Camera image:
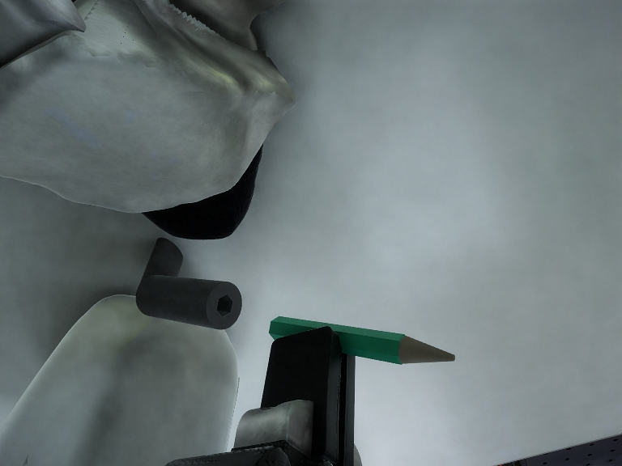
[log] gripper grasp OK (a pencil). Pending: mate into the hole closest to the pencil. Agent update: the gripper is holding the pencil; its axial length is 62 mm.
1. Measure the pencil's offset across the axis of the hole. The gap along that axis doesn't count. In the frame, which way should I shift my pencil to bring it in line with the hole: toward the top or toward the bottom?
top

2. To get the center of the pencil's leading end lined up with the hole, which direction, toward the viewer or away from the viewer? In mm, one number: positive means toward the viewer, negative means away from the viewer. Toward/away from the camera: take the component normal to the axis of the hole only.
-6.8

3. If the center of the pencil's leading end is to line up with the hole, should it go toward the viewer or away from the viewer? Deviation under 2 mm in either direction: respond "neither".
Away
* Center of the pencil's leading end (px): (275, 328)
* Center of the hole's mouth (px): (224, 305)
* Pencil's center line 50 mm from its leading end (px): (411, 350)
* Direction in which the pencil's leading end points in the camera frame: [-0.80, 0.01, 0.60]
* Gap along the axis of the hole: 34.8 mm
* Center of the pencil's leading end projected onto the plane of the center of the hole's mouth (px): (209, 316)
